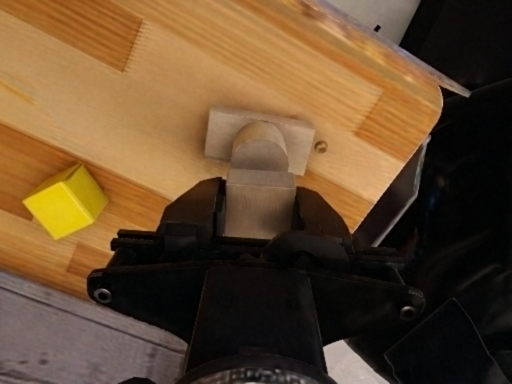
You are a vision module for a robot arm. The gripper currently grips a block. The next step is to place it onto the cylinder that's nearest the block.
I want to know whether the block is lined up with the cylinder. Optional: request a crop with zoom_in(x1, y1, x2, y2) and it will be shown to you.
zoom_in(180, 110, 320, 250)
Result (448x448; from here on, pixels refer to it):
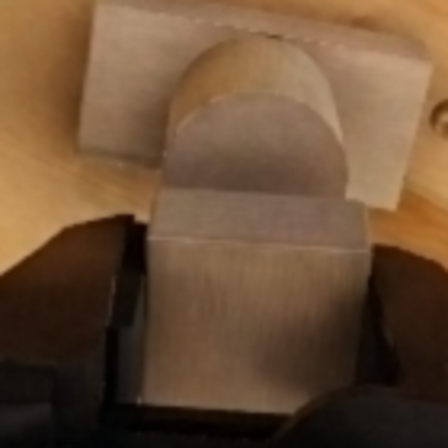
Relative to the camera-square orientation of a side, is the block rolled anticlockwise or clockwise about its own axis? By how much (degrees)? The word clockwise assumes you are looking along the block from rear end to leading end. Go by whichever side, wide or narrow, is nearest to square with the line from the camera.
2.9 deg clockwise
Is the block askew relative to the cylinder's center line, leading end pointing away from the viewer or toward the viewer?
Toward
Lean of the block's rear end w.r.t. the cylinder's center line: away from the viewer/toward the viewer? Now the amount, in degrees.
5.1 deg away
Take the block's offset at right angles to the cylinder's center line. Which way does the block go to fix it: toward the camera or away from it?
Toward the camera, 8.9 mm.
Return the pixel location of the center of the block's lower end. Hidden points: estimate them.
[252, 283]
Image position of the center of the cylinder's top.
[255, 179]
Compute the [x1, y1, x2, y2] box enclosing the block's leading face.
[148, 183, 366, 374]
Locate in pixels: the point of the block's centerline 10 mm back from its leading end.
[252, 321]
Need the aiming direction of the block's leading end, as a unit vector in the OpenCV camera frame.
[0.02, -0.52, 0.85]
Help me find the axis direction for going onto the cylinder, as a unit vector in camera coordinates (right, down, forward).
[-0.01, -0.44, 0.90]
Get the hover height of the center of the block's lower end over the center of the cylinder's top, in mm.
18.1
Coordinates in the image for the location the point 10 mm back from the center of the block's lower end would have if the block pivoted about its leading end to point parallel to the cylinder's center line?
[253, 315]
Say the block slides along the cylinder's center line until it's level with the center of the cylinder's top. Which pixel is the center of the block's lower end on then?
[251, 231]
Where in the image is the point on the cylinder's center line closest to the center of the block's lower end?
[257, 227]
